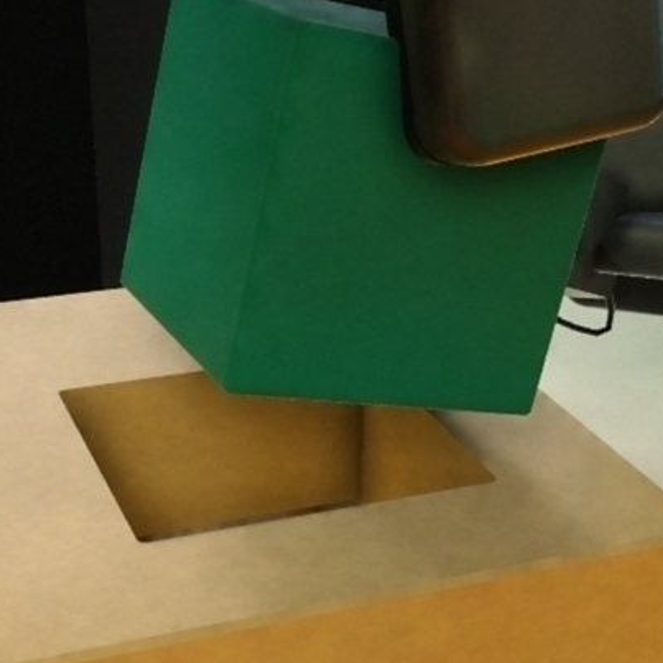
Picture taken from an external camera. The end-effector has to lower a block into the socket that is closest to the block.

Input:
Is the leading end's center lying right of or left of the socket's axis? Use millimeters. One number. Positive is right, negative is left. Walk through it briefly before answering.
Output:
Leading end at (317, 349), socket at (265, 433)
Gap along the axis ≈ 7.2 mm
Pushed straight in, it lands at (317, 421)
Its miss has a component of 52.0 px right
Scale that way ≈ 10.88 px/mm
Offset = 52.0 / 10.88 = 4.8 mm
=> +4.8
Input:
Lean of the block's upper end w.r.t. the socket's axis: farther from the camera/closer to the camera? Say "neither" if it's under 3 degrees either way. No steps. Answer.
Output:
farther
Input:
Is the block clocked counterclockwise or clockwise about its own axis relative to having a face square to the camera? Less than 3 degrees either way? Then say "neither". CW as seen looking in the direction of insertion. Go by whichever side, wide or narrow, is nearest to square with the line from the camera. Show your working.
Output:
Across its leading end, its midline runs from (166, 335) to (454, 361)
Square to the camera, that would run from (159, 312) to (473, 385)
So it's rolled about 27° counterclockwise
=> counterclockwise
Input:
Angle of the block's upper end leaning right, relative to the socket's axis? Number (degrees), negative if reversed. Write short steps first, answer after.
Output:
Leading end at (317, 349)
20 mm back along its center line: (367, 131)
If it were straight, that would be at (318, 131)
The difference has a component of 50.0 px right
At about 11.65 px/mm, that's 50.0 / 11.65 = 4.3 mm
Its upper end leans asin(4.3 / 20) = 12° that way, so its leading end points left
=> +12
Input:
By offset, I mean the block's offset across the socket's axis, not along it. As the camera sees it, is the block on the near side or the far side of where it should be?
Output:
the far side
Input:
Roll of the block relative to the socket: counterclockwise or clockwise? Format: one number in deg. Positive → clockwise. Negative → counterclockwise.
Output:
-3
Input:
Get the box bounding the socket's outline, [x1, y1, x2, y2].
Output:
[56, 348, 499, 544]
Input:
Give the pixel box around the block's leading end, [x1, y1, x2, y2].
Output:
[117, 284, 532, 418]
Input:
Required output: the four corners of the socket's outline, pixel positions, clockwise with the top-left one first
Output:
(56, 390), (362, 348), (499, 481), (138, 544)
